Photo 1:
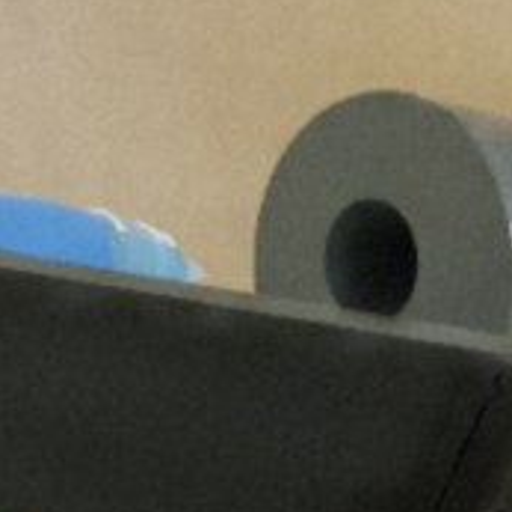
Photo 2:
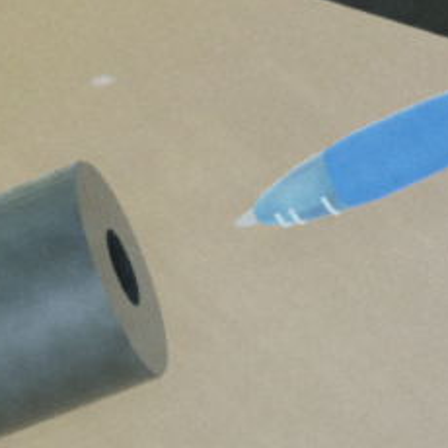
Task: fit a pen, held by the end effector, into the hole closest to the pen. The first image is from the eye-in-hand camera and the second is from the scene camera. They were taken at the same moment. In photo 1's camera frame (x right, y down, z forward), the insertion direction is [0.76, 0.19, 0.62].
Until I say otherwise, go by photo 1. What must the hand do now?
Tilt the pen's back end 10 degrees to the far side, pivoting on its leading end. Shift the pen 2.0 mm toward the top of the picture and 6.1 mm to the near side. Then push it straight in.
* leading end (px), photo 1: (202, 272)
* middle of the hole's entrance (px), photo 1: (369, 260)
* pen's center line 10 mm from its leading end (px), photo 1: (136, 269)
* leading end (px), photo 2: (236, 224)
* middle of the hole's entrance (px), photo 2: (123, 267)
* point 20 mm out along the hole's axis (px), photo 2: (238, 222)
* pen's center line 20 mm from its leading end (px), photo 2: (344, 175)
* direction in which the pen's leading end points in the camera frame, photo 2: [-0.87, 0.42, 0.25]
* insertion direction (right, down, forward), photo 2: [-0.93, 0.37, 0.08]
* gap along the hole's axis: 18.6 mm
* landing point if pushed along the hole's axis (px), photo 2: (131, 265)
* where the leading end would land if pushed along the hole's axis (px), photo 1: (327, 277)
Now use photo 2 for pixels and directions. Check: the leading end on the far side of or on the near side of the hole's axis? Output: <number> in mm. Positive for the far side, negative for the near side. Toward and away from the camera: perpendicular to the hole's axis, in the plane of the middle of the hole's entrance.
6.4
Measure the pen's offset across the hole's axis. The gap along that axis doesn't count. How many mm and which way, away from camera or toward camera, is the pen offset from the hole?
6.4 mm away from the camera.
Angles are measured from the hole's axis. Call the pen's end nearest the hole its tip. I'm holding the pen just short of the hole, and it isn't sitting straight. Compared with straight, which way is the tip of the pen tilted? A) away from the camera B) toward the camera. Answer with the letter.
A
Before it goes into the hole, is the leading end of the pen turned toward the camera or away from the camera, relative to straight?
away
